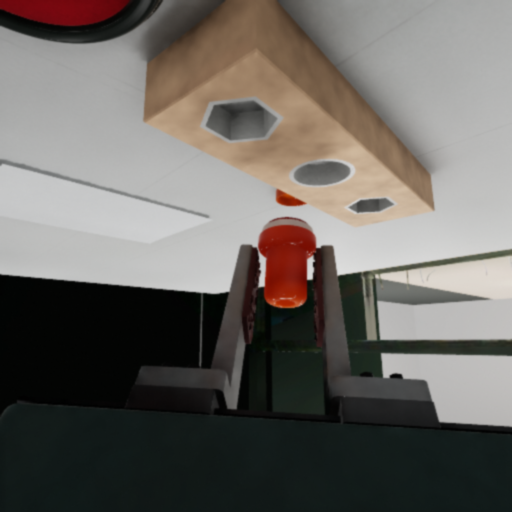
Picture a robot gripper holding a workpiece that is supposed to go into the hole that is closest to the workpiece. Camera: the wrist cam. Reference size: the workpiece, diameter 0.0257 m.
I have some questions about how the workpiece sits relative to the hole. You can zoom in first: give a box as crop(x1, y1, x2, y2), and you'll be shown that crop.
crop(180, 120, 410, 350)
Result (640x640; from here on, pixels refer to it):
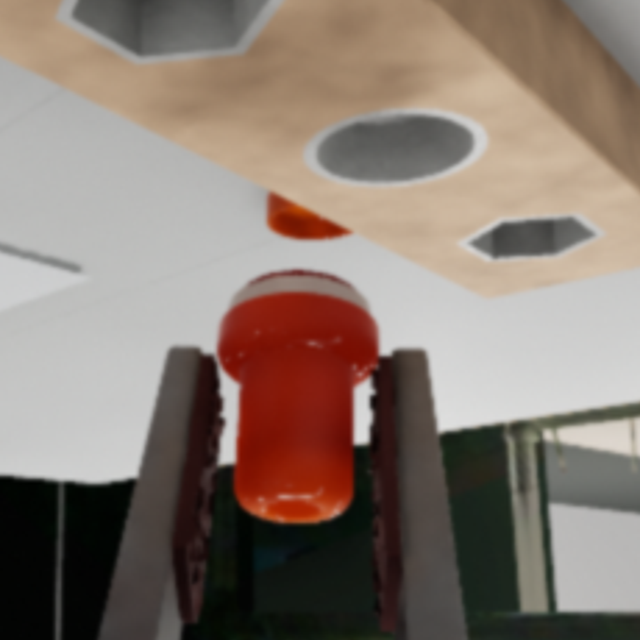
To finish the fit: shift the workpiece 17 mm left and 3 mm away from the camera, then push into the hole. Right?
Not yet. That move goes the wrong way. Swing the workpiece's rear end 2° right and 13° away from the camera, pivoting on its leading end. Shift the workpiece 17 mm right and 3 mm away from the camera. Then push it straight in.
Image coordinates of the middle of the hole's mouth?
(394, 151)
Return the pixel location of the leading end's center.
(299, 302)
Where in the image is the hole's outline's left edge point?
(315, 156)
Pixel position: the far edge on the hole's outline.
(392, 182)
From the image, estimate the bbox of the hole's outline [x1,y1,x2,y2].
[316, 114, 474, 182]
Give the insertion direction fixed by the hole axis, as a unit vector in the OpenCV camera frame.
[-0.01, -0.98, 0.22]
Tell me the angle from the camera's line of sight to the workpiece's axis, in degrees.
61
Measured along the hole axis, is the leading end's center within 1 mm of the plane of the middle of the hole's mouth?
no
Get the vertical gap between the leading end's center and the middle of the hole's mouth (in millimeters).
27
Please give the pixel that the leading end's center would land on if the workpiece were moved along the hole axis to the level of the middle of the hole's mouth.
(295, 150)
